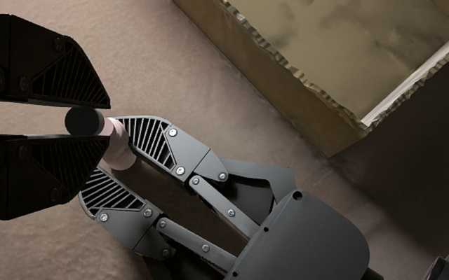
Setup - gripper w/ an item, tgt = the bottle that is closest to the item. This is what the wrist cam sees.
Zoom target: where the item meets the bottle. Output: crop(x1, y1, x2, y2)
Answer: crop(30, 60, 130, 160)
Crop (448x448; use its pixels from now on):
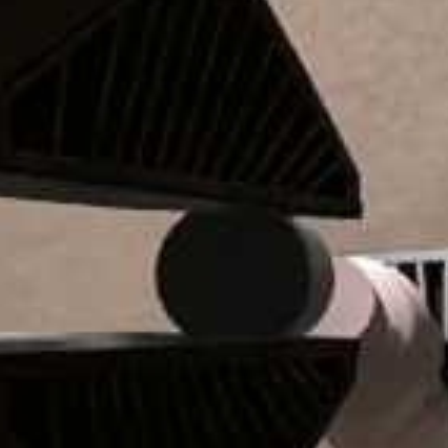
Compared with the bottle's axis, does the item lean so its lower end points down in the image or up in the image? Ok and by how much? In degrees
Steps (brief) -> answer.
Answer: Lower end at [264, 278]
10 mm back along its center line: [242, 276]
If it were straight, that would be at [243, 251]
The difference has a component of 23.9 px down in the image
At about 9.39 px/mm, that's 23.9 / 9.39 = 2.5 mm
Its back end leans asin(2.5 / 10) = 14° that way, so its lower end points up in the image
Answer: 14 deg up
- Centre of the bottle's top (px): [323, 301]
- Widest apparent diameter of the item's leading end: 146 px
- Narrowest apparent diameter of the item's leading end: 140 px
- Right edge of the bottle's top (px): [375, 302]
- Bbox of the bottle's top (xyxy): [272, 253, 374, 349]
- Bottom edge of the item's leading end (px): [263, 348]
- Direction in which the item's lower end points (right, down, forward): [-0.09, -0.02, 1.00]
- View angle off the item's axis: 12 deg
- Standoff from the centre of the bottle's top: 14.1 mm
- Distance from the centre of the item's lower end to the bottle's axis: 3.8 mm
